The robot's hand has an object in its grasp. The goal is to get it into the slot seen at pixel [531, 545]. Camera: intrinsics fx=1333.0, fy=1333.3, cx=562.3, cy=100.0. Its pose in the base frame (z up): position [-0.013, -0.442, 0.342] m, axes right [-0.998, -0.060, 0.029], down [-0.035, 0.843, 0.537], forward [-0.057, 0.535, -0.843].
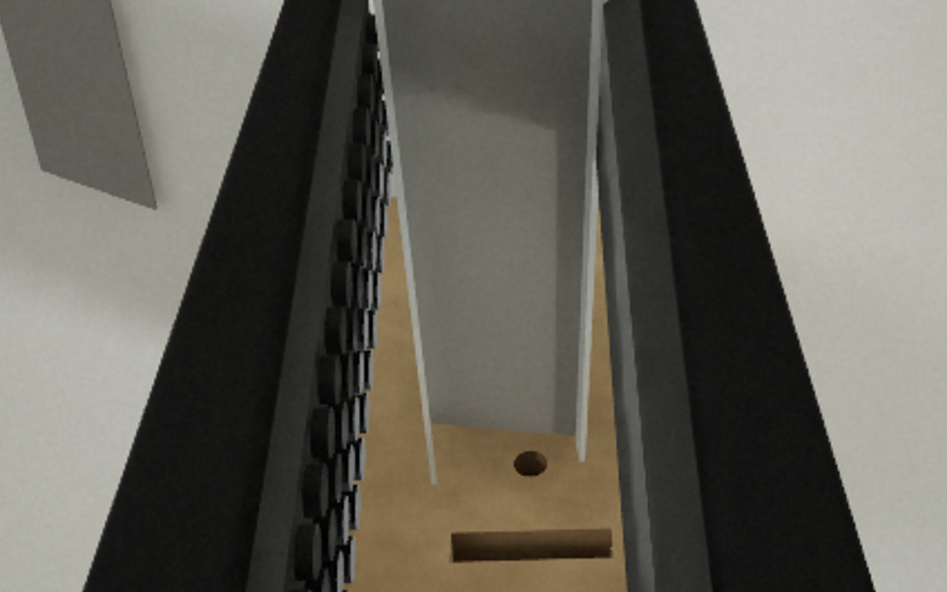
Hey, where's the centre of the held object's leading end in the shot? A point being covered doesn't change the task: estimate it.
(506, 459)
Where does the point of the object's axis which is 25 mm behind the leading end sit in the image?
(502, 348)
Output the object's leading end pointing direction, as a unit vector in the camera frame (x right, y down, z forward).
[-0.01, 0.69, 0.72]
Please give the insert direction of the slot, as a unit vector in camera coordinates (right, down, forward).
[0.01, 0.84, 0.54]
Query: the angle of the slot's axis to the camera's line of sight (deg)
39
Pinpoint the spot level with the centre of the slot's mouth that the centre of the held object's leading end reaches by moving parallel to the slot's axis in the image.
(508, 501)
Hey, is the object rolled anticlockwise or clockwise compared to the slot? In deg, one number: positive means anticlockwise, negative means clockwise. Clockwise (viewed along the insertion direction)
8
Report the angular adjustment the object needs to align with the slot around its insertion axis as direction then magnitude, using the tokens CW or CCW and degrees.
CW 8
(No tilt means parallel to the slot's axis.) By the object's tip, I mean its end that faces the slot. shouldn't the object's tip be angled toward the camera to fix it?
yes
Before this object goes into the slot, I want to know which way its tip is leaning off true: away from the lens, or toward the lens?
Away from the lens
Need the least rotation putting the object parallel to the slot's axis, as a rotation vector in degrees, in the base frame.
[14, 1, 1]
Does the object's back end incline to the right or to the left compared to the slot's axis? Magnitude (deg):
0 degrees
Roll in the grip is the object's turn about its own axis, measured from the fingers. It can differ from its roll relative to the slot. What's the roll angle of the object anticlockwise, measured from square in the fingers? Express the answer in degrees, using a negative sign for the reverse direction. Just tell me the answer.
8
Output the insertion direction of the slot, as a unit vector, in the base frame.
[-0.07, 1.00, 0.00]
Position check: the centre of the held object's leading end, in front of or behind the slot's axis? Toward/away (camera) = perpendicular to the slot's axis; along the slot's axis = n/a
behind
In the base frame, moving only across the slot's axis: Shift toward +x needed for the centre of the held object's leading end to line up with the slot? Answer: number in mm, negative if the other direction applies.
-2.9
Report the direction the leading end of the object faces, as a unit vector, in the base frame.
[-0.05, 0.97, -0.24]
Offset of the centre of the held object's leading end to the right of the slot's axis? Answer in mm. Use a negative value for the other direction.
-2.7
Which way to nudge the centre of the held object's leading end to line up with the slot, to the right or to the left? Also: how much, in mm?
2.7 mm right
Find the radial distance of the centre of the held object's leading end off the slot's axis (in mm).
7.6
